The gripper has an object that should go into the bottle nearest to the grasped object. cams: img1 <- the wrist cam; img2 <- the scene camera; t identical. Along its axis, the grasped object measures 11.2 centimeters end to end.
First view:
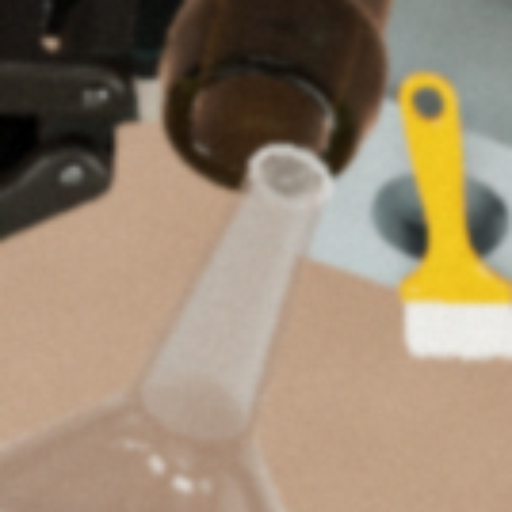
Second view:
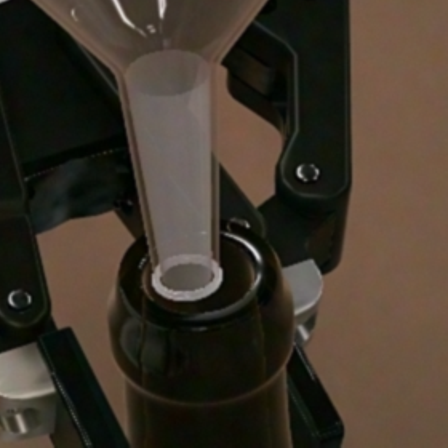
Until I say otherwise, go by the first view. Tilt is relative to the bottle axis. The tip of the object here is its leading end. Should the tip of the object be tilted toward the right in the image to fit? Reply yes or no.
no

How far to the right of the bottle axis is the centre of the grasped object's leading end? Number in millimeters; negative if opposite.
6.1

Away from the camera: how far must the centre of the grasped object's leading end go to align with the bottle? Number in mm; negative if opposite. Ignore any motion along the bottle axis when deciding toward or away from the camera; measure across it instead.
-2.9

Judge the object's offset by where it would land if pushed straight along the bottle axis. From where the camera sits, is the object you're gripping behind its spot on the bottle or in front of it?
Behind

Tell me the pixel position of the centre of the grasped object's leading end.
(292, 173)

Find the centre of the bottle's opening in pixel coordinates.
(258, 130)

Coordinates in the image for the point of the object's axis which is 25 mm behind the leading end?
(235, 302)

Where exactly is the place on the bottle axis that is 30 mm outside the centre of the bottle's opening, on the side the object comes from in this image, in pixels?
(216, 289)

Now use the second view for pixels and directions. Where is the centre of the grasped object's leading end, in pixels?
(187, 281)

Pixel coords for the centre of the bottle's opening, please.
(197, 271)

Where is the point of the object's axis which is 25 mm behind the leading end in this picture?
(175, 161)

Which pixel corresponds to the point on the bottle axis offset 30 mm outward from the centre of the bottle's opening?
(191, 141)

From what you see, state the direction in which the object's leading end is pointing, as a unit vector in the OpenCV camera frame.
[0.08, 0.83, 0.55]

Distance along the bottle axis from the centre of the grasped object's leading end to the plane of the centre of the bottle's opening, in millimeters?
4.0 mm

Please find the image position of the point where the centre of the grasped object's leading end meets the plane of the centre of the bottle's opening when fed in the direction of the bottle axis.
(188, 297)

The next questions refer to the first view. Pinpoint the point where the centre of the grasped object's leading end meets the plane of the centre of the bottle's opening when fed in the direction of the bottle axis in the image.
(296, 154)
